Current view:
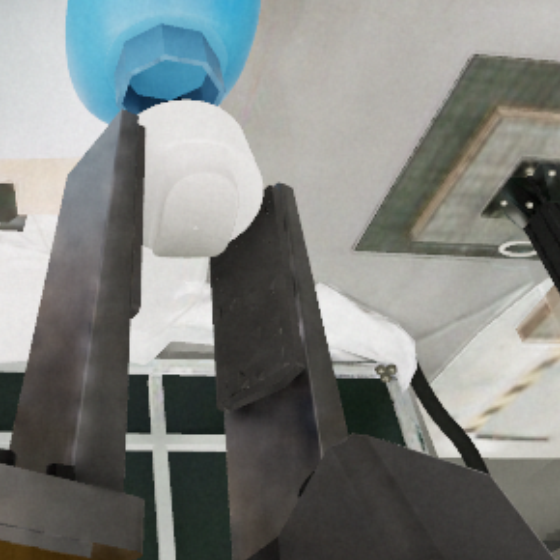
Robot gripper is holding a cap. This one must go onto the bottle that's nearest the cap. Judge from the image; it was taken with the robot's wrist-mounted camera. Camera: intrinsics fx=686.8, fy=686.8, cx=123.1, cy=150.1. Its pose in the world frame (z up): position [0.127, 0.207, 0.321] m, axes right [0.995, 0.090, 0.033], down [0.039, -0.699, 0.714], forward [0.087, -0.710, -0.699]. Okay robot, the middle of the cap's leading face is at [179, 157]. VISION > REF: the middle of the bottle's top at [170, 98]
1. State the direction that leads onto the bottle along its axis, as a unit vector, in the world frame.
[0.00, 0.00, -1.00]
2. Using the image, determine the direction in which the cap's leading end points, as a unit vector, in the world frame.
[-0.02, -0.18, -0.98]
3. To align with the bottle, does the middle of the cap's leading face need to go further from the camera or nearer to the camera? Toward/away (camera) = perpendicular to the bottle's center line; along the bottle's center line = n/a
Nearer
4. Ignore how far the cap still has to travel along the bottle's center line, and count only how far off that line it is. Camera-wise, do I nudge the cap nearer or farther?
nearer
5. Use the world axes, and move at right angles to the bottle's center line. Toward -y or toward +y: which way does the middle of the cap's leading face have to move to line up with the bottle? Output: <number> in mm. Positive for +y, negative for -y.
5.4
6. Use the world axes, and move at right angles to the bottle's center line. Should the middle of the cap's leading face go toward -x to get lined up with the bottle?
Yes
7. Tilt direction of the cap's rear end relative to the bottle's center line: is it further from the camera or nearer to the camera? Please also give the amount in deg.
Nearer, 10 deg
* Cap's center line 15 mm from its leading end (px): [188, 198]
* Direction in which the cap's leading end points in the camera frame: [-0.07, -0.58, 0.81]
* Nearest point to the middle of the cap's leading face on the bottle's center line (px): [175, 141]
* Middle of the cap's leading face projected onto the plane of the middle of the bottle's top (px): [174, 114]
